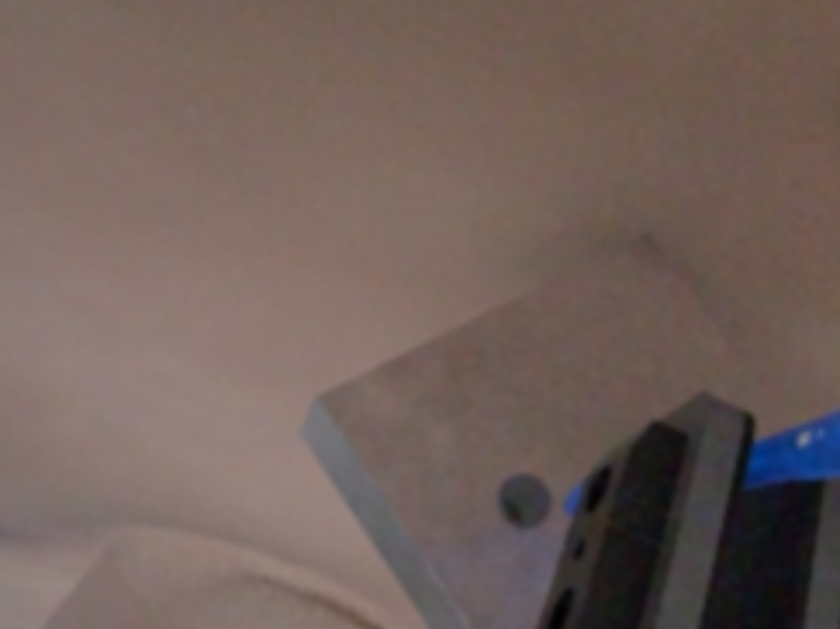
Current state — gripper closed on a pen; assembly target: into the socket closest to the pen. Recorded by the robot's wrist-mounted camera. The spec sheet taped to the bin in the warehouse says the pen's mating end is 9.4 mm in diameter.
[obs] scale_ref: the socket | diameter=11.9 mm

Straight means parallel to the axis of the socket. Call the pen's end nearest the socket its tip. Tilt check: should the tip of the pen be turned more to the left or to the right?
left

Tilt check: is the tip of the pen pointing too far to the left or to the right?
right

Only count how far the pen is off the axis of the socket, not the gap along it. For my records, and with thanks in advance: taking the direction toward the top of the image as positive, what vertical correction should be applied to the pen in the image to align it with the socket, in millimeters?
+1 mm

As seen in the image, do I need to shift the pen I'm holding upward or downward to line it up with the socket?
upward

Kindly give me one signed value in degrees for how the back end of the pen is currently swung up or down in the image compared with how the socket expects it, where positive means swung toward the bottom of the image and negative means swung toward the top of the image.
+10.9°

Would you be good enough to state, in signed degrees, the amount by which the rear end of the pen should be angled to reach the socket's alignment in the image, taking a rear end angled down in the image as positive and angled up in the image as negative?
-10.9°

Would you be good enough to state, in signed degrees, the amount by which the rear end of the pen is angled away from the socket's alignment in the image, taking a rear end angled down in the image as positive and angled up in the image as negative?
+10.9°

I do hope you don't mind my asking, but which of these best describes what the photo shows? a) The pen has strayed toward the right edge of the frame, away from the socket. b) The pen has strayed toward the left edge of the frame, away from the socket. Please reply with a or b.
a

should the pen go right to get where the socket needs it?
no
